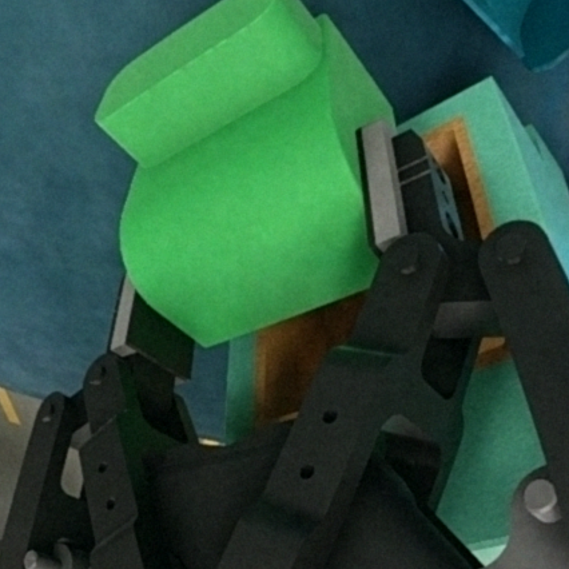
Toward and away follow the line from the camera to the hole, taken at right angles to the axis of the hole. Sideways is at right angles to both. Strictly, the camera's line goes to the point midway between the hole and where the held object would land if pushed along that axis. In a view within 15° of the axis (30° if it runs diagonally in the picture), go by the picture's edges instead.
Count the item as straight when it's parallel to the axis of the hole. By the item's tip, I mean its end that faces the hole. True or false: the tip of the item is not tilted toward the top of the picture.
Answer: True

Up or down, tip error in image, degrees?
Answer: Down 6°

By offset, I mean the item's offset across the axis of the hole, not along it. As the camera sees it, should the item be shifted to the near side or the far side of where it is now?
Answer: the near side
